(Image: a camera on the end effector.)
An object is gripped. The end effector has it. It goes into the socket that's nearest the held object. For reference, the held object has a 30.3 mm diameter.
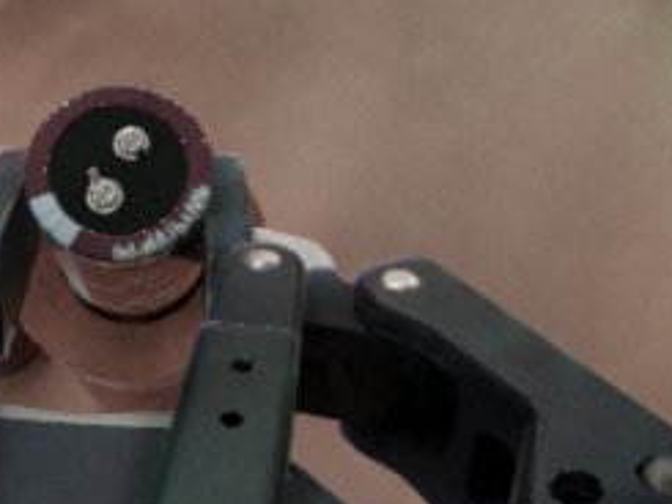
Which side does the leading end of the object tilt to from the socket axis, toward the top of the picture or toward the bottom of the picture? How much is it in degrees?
down, 3°
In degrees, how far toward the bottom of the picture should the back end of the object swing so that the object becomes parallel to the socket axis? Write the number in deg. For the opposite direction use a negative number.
3
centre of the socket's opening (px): (133, 249)
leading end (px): (132, 244)
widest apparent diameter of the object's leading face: 148 px
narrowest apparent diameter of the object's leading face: 139 px
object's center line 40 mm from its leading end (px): (119, 179)
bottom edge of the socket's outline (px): (133, 324)
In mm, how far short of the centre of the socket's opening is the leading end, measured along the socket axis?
Can't tell exactly from nearly end-on: probably 0 to 14 mm. A side view would help.
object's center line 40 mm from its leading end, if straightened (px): (122, 193)
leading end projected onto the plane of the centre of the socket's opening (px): (133, 249)
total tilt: 4°
